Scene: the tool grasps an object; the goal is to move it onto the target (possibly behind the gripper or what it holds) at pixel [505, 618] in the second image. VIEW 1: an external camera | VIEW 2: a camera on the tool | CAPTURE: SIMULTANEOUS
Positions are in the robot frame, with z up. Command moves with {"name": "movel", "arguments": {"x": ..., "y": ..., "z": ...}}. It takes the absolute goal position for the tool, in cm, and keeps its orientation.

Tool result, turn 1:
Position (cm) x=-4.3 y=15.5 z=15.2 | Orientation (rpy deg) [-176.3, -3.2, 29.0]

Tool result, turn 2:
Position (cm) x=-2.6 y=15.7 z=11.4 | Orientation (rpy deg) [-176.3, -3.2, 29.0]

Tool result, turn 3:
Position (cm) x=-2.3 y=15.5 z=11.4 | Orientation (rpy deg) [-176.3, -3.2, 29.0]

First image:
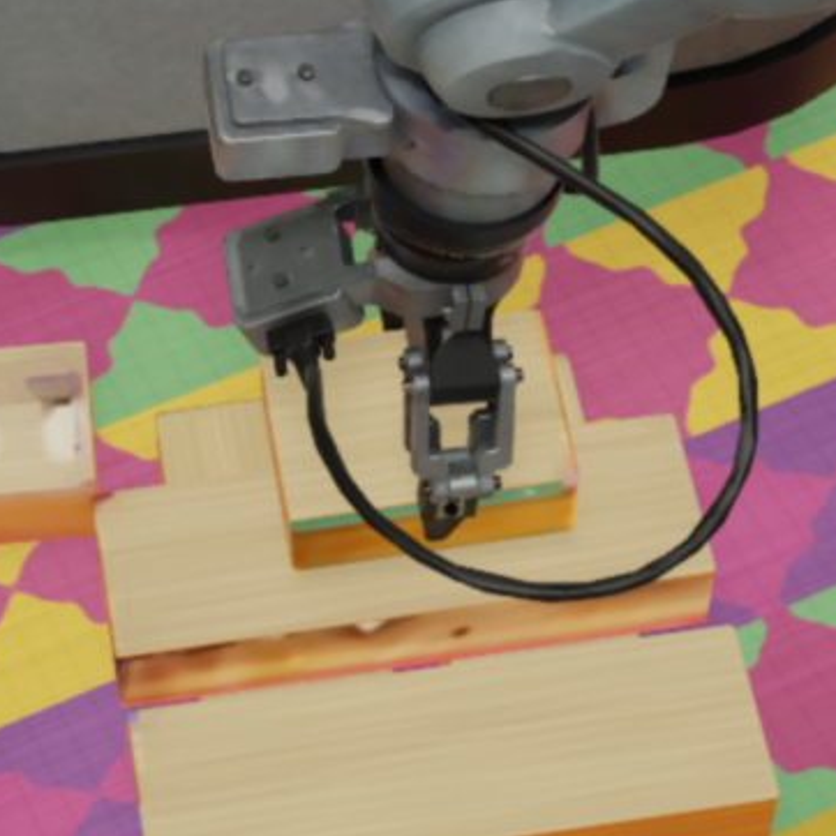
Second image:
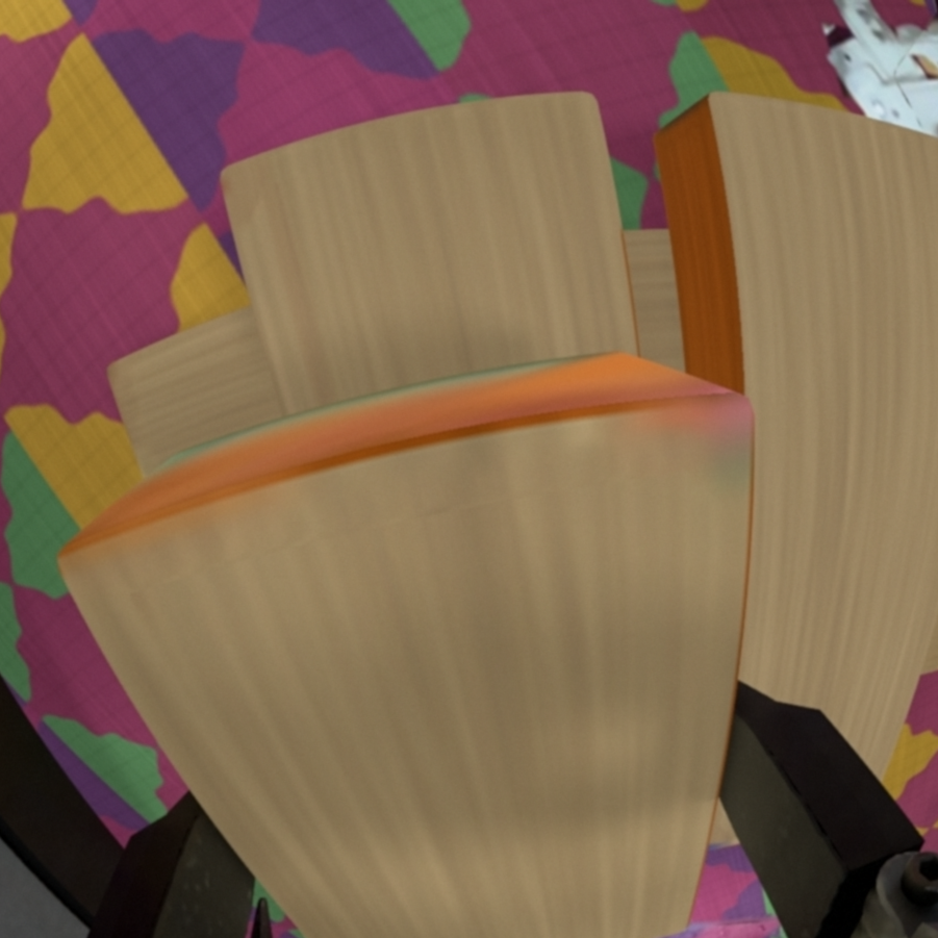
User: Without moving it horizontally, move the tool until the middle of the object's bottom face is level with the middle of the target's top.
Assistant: {"name": "movel", "arguments": {"x": -2.3, "y": 15.5, "z": 8.4}}
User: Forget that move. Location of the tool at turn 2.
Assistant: x=-2.6 y=15.7 z=11.4
